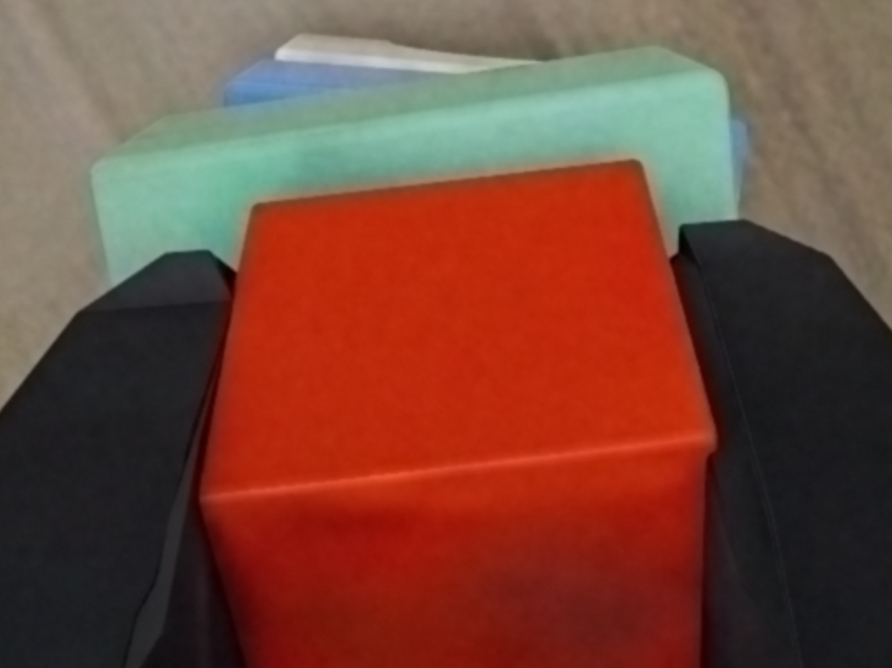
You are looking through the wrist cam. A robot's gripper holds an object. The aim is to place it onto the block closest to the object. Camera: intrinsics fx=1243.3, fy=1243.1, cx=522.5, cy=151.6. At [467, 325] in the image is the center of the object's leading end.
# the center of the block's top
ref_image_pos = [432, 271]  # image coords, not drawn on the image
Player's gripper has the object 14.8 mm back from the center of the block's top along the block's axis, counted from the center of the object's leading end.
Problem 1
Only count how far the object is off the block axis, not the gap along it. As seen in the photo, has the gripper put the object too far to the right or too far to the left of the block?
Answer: It has put it too far to the right.
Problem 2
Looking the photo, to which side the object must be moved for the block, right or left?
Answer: Left
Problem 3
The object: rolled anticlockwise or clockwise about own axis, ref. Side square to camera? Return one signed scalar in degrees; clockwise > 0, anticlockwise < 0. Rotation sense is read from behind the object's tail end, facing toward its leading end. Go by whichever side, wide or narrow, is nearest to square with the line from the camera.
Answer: -5
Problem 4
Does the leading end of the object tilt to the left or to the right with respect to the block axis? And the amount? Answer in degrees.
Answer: Right, 1 degree
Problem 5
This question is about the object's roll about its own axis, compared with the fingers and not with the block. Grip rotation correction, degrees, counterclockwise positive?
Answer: -2°
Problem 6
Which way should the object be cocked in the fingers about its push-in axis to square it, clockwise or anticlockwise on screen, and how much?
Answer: clockwise, 2°
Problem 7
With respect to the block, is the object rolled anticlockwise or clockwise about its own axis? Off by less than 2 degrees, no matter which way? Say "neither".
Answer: neither
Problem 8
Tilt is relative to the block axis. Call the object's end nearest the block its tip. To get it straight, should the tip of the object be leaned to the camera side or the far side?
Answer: Lean it 22° to the far side.
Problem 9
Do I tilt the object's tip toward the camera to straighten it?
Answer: No.
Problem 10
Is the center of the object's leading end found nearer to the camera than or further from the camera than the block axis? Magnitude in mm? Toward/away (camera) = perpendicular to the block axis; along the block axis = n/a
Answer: Further, 0.8 mm
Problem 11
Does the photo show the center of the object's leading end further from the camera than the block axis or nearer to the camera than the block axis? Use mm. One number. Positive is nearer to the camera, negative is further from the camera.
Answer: -0.8
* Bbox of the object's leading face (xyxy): [248, 154, 654, 472]
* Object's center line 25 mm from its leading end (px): [478, 581]
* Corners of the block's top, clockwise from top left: [79, 159], [728, 69], [759, 375], [140, 469]
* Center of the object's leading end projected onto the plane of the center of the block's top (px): [462, 276]
